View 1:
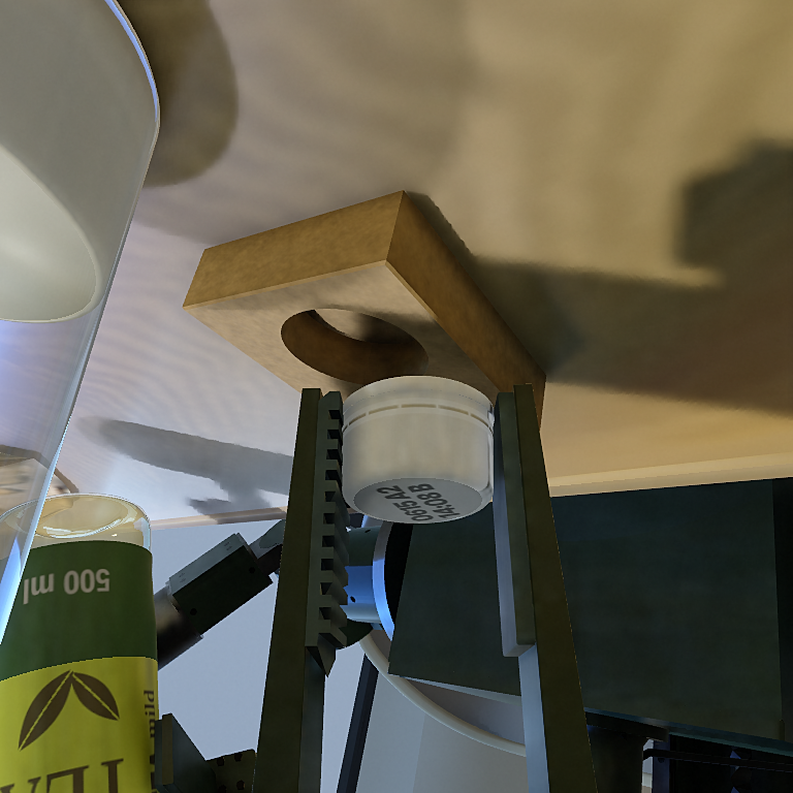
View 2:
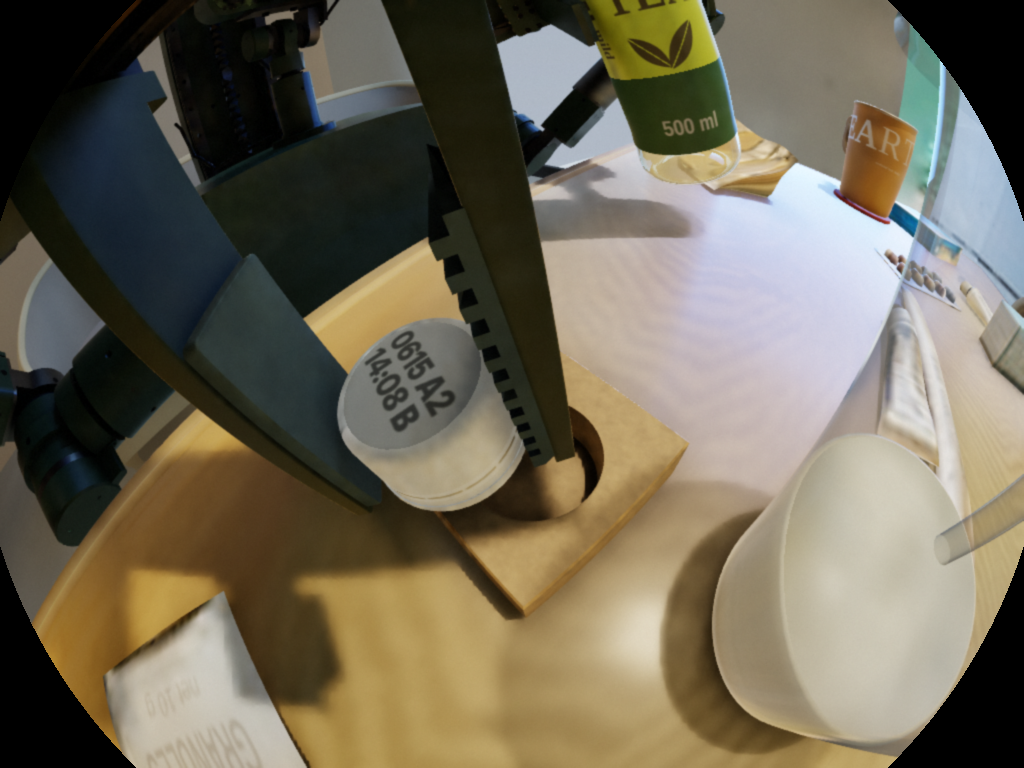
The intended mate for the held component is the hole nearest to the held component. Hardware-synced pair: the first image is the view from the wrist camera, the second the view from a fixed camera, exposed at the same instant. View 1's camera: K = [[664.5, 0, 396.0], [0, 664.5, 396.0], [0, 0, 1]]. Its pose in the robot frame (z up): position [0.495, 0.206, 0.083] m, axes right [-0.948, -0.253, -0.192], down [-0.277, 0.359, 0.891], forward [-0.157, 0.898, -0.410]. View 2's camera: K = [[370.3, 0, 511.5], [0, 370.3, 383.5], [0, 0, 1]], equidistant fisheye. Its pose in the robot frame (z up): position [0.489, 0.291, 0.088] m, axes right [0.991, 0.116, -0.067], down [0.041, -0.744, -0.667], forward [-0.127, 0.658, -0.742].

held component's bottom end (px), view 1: (416,412)
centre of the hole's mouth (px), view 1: (354,351)
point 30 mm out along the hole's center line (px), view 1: (321,480)
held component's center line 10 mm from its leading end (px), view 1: (417,456)
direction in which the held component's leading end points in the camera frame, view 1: [0.01, -0.87, 0.49]
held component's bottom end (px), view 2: (451,436)
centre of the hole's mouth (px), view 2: (531,453)
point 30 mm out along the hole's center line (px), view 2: (526,357)
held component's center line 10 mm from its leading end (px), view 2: (431,410)
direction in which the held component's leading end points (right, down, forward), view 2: [0.24, 0.57, 0.79]
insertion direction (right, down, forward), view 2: [0.07, 0.67, 0.74]
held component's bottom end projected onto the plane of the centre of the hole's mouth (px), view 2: (462,465)
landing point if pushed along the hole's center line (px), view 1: (426,362)
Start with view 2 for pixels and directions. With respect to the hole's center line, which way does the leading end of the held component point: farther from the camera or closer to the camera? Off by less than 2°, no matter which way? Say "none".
farther
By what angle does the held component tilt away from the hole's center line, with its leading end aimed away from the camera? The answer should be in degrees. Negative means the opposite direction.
3.9
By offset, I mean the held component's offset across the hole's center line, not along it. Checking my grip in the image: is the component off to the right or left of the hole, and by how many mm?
Left, 16 mm
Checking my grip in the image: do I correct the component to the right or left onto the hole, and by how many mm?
Right, 16 mm
